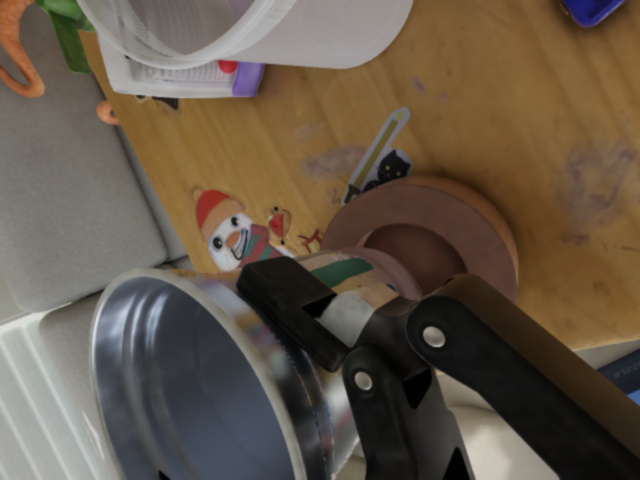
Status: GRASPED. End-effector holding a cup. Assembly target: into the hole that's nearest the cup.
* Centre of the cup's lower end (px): (369, 305)
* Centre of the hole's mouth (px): (404, 282)
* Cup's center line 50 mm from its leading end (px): (317, 339)
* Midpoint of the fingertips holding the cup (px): (193, 349)
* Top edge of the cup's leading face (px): (374, 248)
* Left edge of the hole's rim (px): (348, 271)
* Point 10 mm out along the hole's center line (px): (399, 289)
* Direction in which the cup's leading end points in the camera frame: [0.57, -0.15, 0.81]
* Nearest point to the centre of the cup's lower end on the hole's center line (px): (393, 298)
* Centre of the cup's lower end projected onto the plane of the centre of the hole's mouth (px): (381, 290)
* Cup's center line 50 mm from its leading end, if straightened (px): (328, 353)
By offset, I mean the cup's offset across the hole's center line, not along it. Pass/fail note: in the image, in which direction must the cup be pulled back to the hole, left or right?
Right
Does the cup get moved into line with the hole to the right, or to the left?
right
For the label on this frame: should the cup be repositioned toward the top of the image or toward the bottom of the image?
Top
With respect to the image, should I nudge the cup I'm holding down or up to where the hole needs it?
up
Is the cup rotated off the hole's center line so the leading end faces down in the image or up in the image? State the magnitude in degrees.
Down, 6°
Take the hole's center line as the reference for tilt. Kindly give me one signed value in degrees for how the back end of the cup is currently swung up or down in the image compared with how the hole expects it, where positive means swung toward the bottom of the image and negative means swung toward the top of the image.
-6°
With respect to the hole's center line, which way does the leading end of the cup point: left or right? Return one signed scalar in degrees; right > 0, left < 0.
7
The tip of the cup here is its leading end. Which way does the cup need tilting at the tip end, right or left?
Left
